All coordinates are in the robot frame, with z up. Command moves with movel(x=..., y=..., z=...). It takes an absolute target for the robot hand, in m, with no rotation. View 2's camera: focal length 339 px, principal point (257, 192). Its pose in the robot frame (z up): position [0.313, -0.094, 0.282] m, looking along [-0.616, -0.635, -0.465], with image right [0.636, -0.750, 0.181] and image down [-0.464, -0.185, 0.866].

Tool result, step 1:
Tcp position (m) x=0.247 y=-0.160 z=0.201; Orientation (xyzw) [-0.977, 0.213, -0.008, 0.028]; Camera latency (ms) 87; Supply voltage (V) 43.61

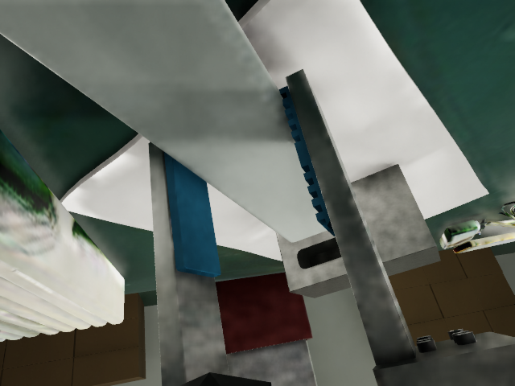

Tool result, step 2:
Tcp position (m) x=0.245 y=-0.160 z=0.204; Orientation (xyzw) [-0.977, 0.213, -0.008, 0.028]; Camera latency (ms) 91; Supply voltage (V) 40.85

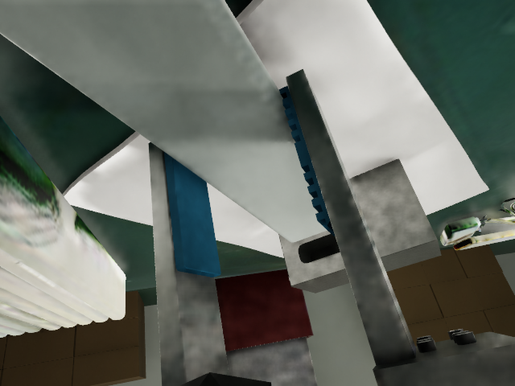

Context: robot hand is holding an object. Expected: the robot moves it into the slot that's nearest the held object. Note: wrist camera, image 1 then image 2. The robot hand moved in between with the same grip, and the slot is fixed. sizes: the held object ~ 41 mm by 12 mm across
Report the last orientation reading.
[-0.977, 0.213, -0.008, 0.028]

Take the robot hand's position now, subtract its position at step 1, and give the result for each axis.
x=-0.002 y=0.000 z=0.003

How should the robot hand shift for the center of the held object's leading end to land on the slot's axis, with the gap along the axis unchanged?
movel(x=0.243, y=-0.159, z=0.212)
